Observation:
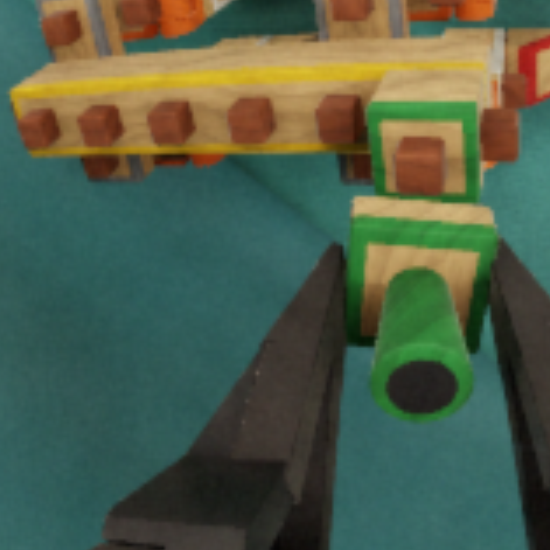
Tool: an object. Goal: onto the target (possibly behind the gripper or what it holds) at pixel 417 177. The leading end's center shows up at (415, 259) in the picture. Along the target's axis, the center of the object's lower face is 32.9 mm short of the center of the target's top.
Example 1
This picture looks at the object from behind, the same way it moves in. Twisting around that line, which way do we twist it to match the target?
Counterclockwise.
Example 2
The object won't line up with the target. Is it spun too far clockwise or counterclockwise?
It's spun 10° too far clockwise.
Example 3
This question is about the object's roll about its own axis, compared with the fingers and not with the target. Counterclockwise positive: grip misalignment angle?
-9°
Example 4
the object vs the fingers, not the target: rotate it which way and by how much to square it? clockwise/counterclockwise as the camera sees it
counterclockwise, 9°
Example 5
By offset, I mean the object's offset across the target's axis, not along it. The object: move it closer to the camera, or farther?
Closer
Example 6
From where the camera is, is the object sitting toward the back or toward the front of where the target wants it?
back
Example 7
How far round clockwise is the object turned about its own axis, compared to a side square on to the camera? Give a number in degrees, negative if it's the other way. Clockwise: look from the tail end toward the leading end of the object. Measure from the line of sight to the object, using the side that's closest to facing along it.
9
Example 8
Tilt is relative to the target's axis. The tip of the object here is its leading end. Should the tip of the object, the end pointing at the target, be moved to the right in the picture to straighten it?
Yes
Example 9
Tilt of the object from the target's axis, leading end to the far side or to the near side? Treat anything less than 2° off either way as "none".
Far side
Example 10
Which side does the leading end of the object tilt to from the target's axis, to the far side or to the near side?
Far side
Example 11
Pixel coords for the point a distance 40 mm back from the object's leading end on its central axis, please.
(420, 363)
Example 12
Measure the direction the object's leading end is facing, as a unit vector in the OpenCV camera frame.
[0.02, -0.44, 0.90]
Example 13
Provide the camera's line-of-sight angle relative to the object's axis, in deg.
29°
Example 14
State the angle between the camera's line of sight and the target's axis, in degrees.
31°
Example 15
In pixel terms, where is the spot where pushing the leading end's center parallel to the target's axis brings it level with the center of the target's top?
(434, 188)
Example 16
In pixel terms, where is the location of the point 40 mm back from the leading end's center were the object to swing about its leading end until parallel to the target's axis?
(382, 382)
